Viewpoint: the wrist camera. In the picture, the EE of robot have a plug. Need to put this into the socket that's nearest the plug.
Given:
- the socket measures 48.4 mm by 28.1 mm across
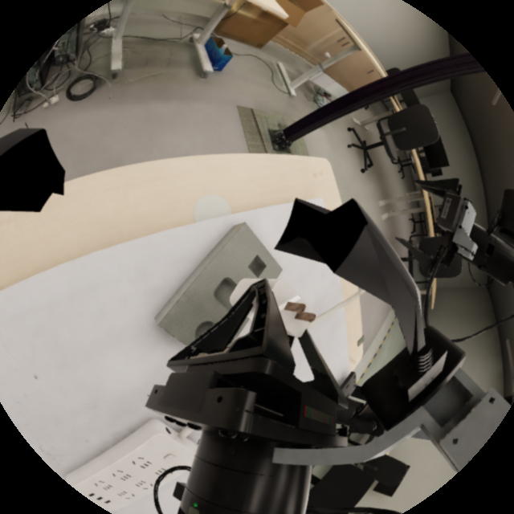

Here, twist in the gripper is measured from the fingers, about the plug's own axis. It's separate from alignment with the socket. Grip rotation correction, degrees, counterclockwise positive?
-5°
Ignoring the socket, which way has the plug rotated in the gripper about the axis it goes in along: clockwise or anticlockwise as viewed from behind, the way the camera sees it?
anticlockwise
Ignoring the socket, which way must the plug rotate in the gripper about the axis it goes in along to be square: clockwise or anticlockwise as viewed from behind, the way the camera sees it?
clockwise
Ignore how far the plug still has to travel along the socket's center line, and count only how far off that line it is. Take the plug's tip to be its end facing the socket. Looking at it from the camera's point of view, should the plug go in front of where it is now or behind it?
behind
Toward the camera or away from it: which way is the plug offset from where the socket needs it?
Toward
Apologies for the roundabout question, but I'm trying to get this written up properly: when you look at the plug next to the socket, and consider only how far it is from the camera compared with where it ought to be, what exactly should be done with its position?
Move it farther from the camera
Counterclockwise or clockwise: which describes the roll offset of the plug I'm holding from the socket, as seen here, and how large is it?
Counterclockwise, 5°.
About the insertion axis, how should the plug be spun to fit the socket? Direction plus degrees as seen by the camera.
CW 5°
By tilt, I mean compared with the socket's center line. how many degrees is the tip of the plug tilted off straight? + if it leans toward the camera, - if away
-3°
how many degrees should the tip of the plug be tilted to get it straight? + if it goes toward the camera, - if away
+3°
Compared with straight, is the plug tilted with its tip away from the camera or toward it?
It's tilted with its tip away from the camera.
